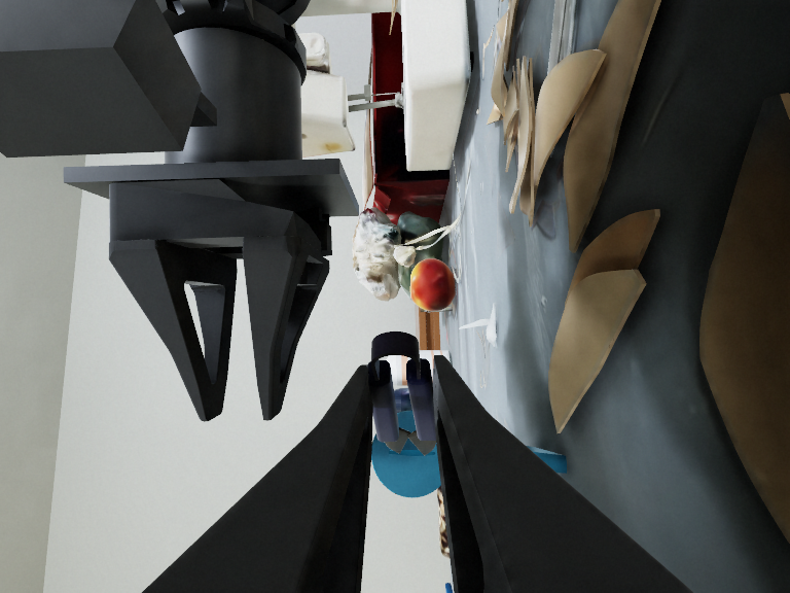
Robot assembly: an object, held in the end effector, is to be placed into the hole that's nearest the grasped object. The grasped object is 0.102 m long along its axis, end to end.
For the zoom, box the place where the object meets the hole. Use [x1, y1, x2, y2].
[320, 383, 530, 593]
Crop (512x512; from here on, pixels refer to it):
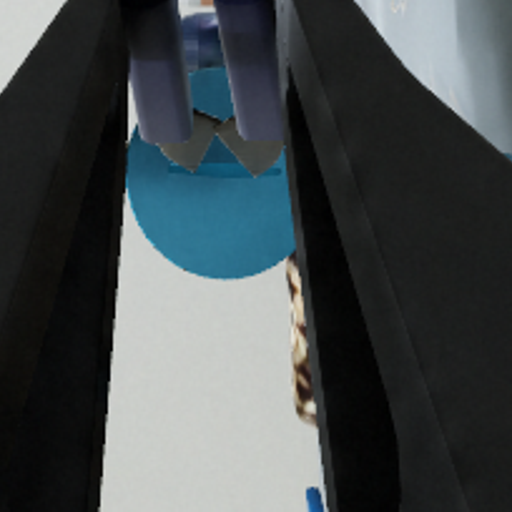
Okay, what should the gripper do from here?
Swing the object's back end 3 deg right and 20 deg down in the image, pivoting on its leading end. Move the object 0.1 cm down in the image. Then slide it straight in.
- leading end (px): (224, 174)
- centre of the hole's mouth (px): (224, 170)
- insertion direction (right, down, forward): [0.02, 0.28, 0.96]
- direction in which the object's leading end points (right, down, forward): [0.08, 0.60, 0.80]
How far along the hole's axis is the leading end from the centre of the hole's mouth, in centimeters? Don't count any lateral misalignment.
Unclear from nearly end-on: probably 0.6 to 2.7 cm. A side view would settle it.
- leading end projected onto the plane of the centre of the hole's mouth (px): (223, 167)
